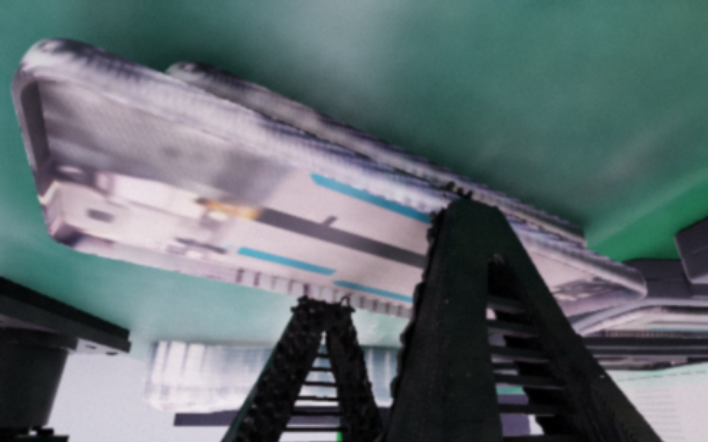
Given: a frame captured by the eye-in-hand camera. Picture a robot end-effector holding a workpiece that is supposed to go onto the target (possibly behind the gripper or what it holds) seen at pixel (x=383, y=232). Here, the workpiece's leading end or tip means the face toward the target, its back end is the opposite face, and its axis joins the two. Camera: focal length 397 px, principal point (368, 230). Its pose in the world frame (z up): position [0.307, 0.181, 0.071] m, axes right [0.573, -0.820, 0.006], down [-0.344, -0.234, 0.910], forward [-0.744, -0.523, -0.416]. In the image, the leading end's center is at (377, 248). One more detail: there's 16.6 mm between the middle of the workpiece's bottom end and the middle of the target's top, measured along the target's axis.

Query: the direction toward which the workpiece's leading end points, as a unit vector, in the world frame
[-0.01, -0.06, -1.00]

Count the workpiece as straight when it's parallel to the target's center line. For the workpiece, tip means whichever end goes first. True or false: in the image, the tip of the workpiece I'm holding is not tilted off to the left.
True

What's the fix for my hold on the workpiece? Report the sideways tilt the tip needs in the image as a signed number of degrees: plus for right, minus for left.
-3°

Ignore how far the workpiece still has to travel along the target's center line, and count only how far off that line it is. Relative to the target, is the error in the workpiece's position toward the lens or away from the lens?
Toward the lens

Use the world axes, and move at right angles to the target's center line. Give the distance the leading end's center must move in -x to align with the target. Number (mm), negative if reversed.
19

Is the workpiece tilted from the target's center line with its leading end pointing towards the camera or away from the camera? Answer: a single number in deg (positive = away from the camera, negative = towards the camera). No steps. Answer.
2

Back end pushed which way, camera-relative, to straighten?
Away from the camera.

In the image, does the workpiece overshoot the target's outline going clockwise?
No.

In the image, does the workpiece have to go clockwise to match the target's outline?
Yes.

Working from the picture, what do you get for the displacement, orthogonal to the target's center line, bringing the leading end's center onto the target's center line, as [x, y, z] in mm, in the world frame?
[-18.5, -16.5, 0.0]

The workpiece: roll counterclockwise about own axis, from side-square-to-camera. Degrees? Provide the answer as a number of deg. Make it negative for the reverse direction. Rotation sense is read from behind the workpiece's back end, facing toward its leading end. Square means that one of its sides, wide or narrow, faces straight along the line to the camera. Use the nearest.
-32
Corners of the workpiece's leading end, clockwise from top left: (22, 9), (652, 273), (480, 318), (60, 220)
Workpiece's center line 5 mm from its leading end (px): (377, 263)
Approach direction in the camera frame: [-0.01, -0.91, 0.42]
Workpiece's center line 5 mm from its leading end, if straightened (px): (377, 264)
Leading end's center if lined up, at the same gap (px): (384, 274)
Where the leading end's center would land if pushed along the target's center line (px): (376, 201)
